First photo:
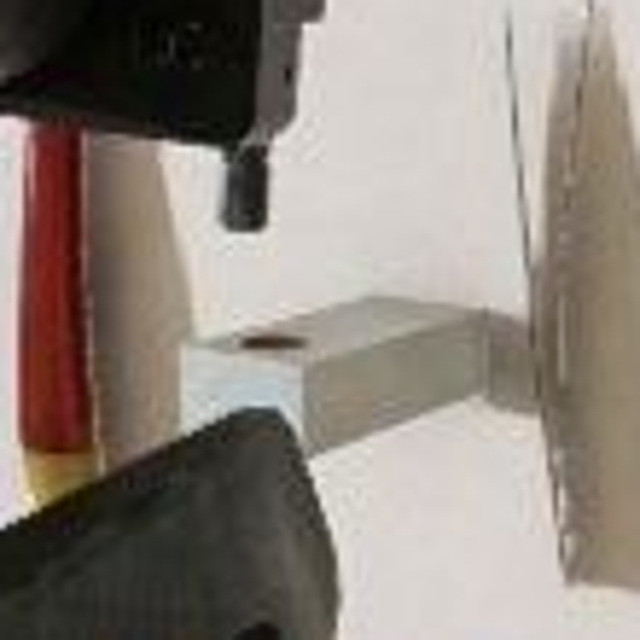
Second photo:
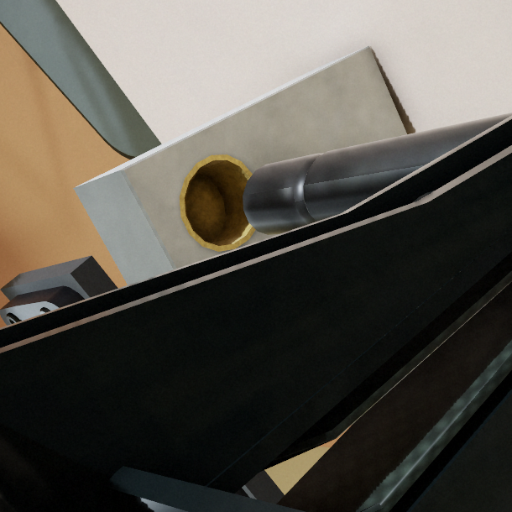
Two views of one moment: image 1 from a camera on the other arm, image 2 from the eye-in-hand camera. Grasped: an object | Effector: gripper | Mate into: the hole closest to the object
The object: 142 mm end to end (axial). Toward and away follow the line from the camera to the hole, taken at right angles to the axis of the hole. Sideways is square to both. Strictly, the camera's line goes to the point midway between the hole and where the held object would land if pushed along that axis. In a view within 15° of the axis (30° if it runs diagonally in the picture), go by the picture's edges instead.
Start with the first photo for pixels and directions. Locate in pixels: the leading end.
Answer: (243, 228)
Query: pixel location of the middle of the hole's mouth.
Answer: (275, 342)
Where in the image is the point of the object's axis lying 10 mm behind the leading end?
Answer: (244, 176)
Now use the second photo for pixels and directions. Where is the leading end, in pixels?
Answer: (268, 200)
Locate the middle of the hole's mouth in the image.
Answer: (222, 202)
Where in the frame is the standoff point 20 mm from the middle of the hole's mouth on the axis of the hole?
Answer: (294, 183)
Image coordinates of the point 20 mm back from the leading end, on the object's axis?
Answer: (364, 185)
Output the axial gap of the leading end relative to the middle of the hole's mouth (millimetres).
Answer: 23 mm
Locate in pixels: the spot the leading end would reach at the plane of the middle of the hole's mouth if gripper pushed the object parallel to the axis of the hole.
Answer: (184, 221)
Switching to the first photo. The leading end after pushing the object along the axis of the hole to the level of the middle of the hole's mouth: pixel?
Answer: (246, 349)
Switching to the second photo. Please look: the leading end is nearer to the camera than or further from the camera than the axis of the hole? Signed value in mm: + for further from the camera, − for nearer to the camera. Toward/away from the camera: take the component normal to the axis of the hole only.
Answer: -9
